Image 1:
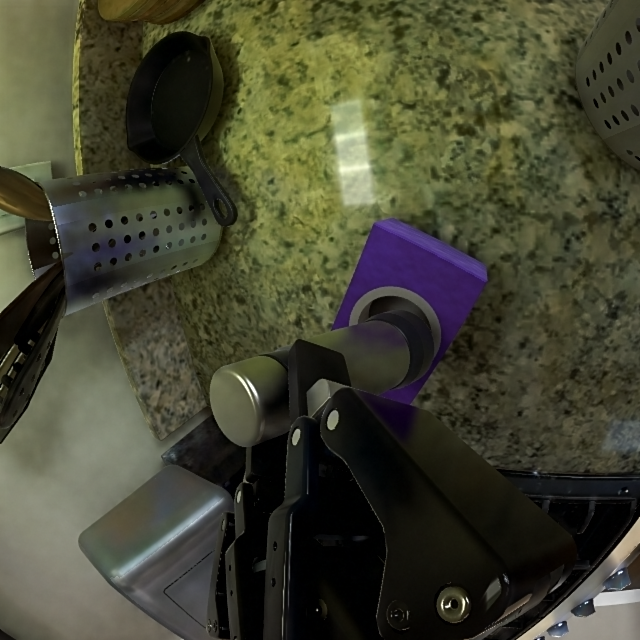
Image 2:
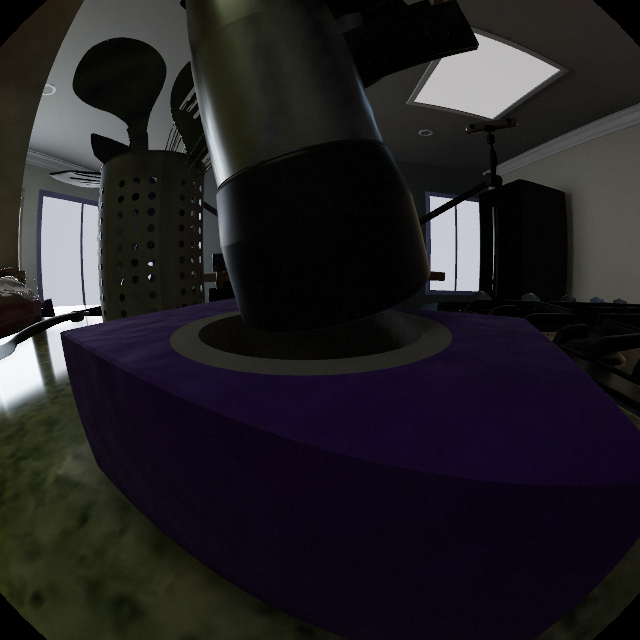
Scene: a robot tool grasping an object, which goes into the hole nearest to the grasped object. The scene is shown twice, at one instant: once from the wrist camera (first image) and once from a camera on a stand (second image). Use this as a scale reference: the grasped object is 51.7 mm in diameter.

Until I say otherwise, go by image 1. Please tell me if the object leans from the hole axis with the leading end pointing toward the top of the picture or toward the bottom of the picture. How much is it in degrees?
13° down
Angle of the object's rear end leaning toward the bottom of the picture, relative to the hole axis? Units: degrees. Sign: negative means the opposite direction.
-13
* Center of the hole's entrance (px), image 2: (310, 324)
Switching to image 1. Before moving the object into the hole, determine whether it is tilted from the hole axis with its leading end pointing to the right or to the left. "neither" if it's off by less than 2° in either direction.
Right
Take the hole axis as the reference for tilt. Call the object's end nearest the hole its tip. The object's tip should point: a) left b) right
a
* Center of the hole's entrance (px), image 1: (393, 333)
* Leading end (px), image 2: (335, 290)
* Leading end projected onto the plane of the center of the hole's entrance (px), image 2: (335, 319)
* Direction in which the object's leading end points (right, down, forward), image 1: [0.62, -0.09, 0.78]
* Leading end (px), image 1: (400, 346)
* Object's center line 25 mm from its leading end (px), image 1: (384, 353)
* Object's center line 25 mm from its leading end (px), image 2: (310, 200)
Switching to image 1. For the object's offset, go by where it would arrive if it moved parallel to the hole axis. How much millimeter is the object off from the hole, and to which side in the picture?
8 mm to the right
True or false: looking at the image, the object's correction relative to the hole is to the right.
False
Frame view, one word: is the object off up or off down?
down
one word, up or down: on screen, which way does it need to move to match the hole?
up
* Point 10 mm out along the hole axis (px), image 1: (389, 338)
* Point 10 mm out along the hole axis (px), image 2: (310, 284)
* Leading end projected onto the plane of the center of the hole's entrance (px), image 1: (402, 342)
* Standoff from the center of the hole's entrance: 8 mm
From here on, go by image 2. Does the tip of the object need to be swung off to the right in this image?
No.
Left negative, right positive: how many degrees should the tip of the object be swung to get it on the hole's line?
-15°
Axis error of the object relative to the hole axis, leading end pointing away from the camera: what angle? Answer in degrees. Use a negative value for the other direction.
11
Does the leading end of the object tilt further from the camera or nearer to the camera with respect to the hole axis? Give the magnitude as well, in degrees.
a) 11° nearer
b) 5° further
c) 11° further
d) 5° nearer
c
